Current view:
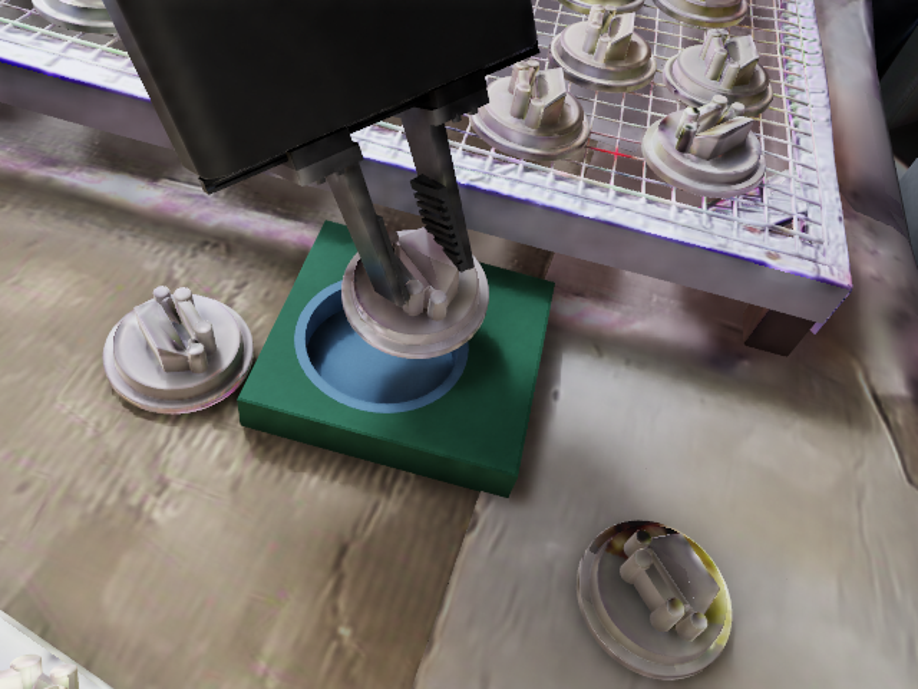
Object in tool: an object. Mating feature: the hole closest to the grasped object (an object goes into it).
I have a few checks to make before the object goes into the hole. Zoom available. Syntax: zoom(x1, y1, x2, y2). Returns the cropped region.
zoom(160, 100, 510, 450)
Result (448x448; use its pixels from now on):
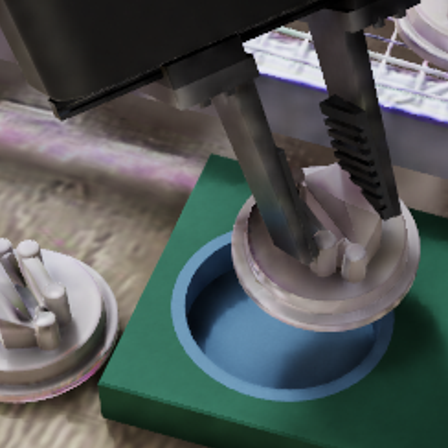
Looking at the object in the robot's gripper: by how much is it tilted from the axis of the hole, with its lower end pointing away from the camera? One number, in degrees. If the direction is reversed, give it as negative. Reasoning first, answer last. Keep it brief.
Lower end at (326, 249)
20 mm back along its center line: (328, 218)
If it were straight, that would be at (332, 211)
The difference has a component of 6.8 px nearer to the camera
At about 2.13 px/mm, that's 6.8 / 2.13 = 3.2 mm
Its top leans asin(3.2 / 20) = 9° that way, so its lower end points further from the camera
Final answer: 9
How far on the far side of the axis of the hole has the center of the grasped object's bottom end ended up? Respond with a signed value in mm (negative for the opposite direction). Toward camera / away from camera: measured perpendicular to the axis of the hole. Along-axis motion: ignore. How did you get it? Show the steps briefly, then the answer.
Lower end at (326, 249), hole at (284, 306)
Gap along the axis ≈ 23.4 mm
Pushed straight in, it lands at (319, 290)
Its miss has a component of 21.5 px further from the camera
Scale that way ≈ 2.1 px/mm
Offset = 21.5 / 2.1 = 10.2 mm
Final answer: 10.2
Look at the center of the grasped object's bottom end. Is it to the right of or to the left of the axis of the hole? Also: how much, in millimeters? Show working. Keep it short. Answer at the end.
Lower end at (326, 249), hole at (284, 306)
Gap along the axis ≈ 23.4 mm
Pushed straight in, it lands at (319, 290)
Its miss has a component of 31.6 px to the right
Scale that way ≈ 2.68 px/mm
Offset = 31.6 / 2.68 = 11.8 mm
Final answer: 11.8 mm right
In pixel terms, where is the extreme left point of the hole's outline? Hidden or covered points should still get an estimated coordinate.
(186, 291)
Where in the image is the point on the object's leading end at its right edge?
(418, 261)
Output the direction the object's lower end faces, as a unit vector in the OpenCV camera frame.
[-0.09, 0.48, 0.87]
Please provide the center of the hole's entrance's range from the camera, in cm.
37.0 cm
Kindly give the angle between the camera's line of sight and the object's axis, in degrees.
32
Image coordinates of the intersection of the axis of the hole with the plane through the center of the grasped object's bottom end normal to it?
(290, 266)
